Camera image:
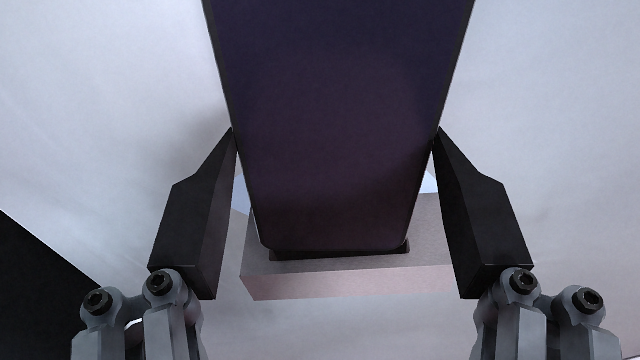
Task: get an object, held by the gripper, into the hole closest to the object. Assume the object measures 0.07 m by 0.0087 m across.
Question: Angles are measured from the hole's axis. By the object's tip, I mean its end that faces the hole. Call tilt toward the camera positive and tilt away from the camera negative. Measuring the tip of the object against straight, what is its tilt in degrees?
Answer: -2°

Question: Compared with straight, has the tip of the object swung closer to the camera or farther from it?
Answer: farther

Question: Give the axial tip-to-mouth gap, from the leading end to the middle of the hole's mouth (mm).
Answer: 7.6 mm

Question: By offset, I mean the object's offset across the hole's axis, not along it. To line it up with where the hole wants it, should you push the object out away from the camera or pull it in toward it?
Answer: Push out

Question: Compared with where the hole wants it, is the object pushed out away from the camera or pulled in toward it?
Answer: Pulled in

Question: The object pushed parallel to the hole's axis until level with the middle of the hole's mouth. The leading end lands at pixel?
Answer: (333, 252)

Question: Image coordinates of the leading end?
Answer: (331, 244)

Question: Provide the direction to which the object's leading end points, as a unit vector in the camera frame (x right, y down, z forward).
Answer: [0.01, 0.64, 0.76]

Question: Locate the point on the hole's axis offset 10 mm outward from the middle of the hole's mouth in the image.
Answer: (335, 237)

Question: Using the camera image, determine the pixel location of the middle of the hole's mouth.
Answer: (337, 247)

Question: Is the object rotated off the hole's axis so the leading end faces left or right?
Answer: left

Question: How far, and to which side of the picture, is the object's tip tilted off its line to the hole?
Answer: 7° to the left

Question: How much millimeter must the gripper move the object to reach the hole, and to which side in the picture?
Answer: 2.8 mm to the right

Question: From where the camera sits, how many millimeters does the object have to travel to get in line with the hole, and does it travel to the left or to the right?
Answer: 2.8 mm, to the right
